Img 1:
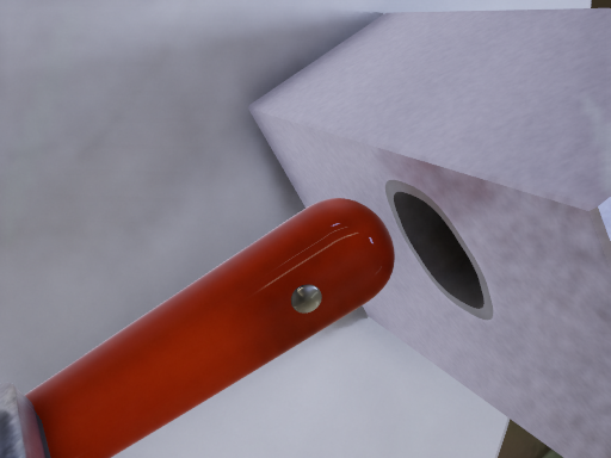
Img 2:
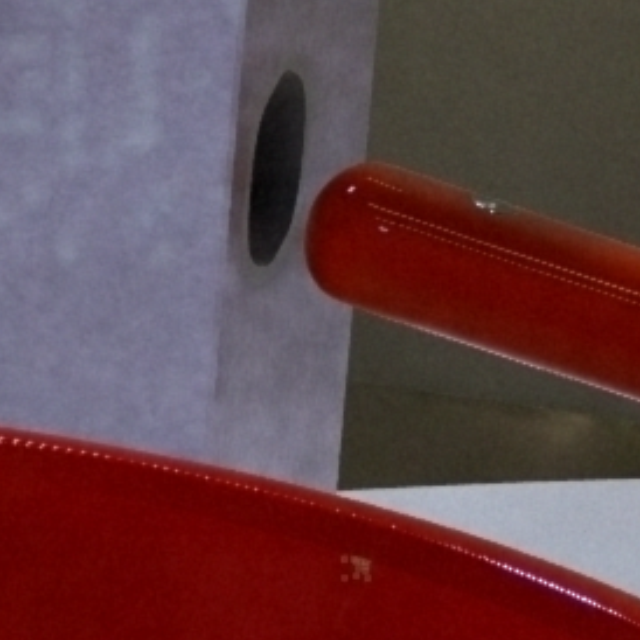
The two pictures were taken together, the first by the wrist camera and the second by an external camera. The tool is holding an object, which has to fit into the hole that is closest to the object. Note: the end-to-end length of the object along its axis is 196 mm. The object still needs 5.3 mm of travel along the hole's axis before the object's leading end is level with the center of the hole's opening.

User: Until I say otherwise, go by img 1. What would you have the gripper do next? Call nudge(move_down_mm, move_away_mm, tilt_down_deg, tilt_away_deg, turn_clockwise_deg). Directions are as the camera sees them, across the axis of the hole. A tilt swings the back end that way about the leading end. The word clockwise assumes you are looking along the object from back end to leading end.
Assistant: nudge(8.5, 2.9, 5, -11, 0)
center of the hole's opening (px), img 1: (437, 250)
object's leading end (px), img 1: (384, 225)
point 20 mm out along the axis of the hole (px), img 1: (342, 324)
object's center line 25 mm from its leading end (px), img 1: (252, 308)
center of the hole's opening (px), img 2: (277, 169)
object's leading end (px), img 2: (309, 213)
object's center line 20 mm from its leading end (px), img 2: (507, 281)
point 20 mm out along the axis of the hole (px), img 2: (478, 195)
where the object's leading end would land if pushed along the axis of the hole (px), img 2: (255, 205)
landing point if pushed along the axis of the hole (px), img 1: (410, 206)
